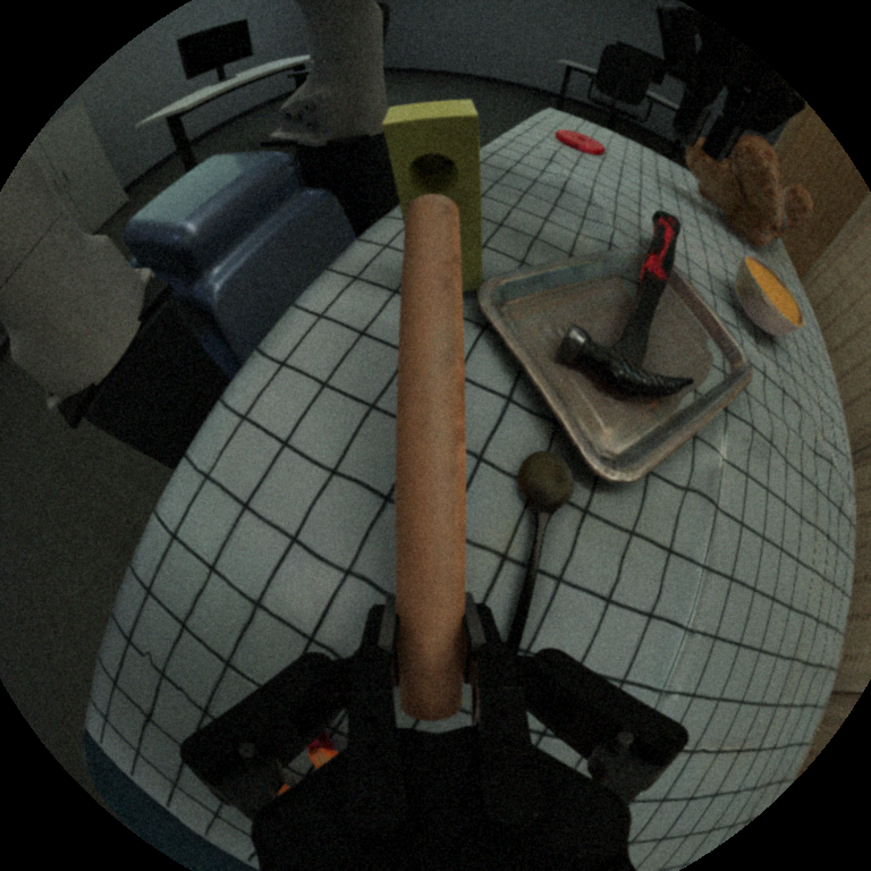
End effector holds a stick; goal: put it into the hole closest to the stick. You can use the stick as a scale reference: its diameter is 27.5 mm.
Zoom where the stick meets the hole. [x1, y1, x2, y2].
[310, 100, 600, 390]
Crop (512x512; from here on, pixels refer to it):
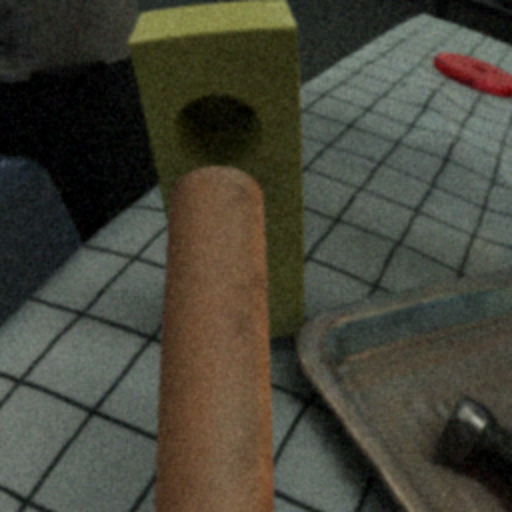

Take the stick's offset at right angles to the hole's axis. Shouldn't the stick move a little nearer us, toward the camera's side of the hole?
Yes

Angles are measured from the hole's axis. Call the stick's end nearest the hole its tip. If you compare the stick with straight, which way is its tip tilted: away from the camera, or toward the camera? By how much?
Toward the camera, 13 degrees

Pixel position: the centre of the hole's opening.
[217, 132]

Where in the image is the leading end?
[216, 196]

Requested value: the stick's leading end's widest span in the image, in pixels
92 px

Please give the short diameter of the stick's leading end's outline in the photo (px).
62 px

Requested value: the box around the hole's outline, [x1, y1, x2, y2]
[172, 94, 262, 168]

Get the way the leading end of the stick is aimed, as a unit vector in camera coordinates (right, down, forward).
[0.00, -0.99, 0.15]

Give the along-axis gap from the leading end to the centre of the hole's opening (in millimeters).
29 mm

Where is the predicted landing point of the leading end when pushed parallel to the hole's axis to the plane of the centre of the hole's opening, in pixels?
[216, 155]

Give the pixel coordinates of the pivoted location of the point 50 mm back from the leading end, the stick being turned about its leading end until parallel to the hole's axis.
[216, 299]

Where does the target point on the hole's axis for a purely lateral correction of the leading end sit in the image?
[217, 171]

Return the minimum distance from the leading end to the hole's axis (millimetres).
9 mm
